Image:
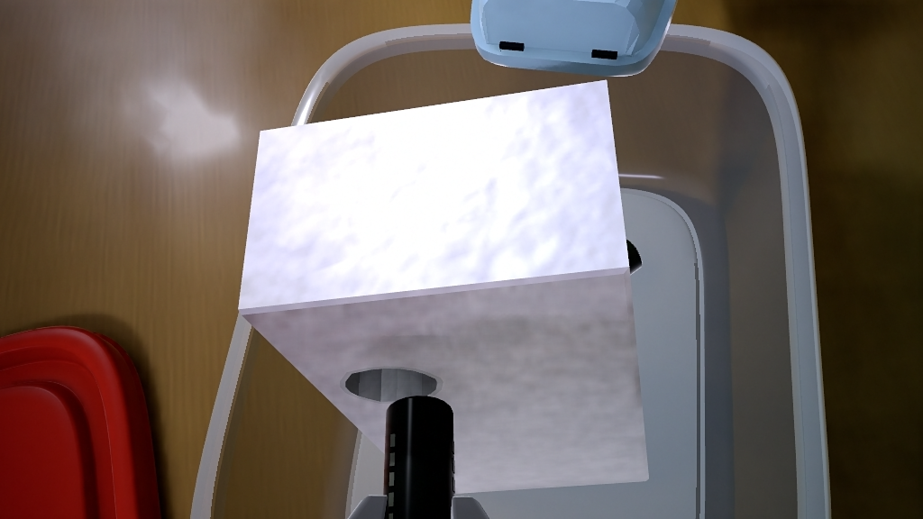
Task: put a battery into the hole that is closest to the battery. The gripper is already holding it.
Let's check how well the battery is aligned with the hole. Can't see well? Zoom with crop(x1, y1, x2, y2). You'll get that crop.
crop(220, 169, 570, 519)
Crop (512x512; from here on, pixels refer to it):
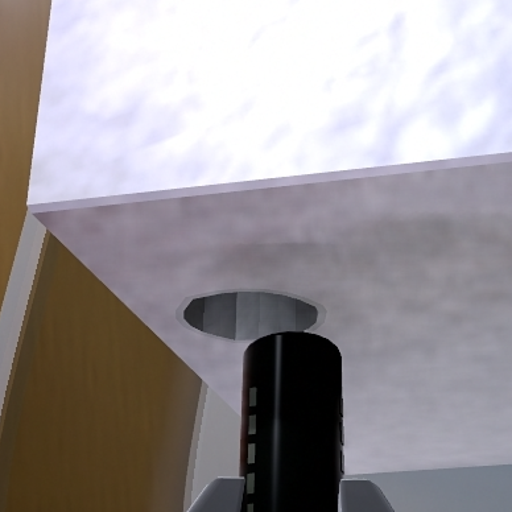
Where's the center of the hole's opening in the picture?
x=249, y=316
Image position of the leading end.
x=292, y=343
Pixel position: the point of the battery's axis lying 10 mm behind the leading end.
x=291, y=430
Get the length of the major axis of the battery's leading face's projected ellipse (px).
95
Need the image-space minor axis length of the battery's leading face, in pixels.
47
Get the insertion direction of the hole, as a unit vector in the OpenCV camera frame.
[-0.01, -0.88, 0.48]
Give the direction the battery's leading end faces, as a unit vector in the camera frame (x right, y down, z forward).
[-0.02, -0.77, 0.63]
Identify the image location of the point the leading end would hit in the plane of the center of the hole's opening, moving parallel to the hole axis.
x=292, y=291
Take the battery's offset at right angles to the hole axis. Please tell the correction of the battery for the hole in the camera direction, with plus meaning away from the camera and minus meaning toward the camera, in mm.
+7.8 mm
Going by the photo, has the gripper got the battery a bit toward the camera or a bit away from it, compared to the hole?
A bit toward the camera, 7.8 mm.
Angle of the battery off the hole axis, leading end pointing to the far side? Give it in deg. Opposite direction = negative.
10.3
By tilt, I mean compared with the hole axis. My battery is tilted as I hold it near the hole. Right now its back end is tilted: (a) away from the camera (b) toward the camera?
b
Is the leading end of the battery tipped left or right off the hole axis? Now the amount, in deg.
0.0°
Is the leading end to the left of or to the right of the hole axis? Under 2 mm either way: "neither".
right
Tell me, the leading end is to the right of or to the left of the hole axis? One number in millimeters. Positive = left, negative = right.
-4.7
